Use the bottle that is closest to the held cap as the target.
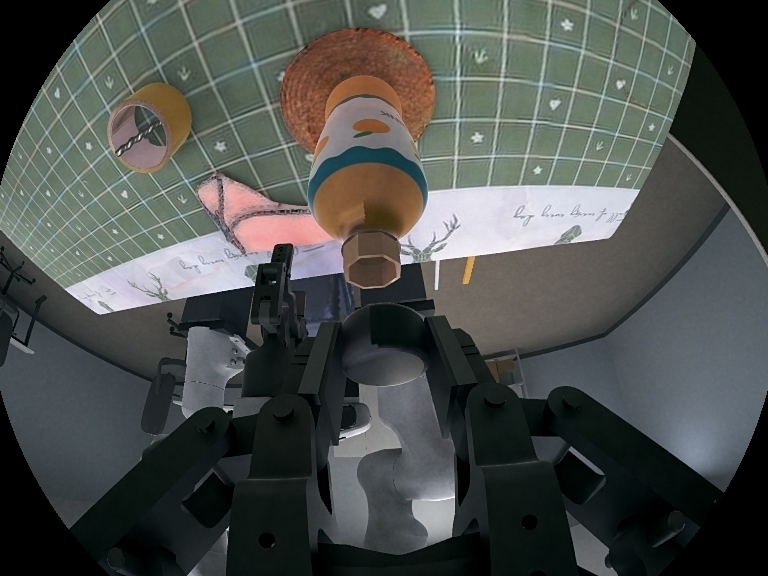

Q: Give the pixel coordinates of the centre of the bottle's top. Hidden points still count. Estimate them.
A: (372, 273)
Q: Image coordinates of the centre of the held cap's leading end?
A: (382, 327)
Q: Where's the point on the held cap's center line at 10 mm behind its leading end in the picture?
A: (384, 350)
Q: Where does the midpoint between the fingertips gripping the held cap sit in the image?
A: (384, 351)
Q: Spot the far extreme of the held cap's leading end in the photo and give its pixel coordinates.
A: (384, 348)
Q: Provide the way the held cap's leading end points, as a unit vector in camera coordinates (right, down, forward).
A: [-0.06, -0.71, 0.70]
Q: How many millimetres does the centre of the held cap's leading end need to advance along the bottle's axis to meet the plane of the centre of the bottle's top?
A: 24.3 mm
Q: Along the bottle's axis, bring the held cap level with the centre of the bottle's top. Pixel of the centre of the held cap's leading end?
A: (378, 272)
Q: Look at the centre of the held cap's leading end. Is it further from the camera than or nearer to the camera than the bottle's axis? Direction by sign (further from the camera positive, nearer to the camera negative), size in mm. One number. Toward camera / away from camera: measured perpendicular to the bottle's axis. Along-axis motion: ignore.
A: -0.2
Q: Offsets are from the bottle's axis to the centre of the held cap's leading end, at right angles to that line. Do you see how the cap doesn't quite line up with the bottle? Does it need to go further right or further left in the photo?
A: It needs to go further left.
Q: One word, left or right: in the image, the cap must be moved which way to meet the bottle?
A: left
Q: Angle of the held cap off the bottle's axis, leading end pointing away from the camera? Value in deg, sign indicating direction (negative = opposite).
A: 13
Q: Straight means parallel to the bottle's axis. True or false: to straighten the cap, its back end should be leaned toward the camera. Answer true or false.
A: false
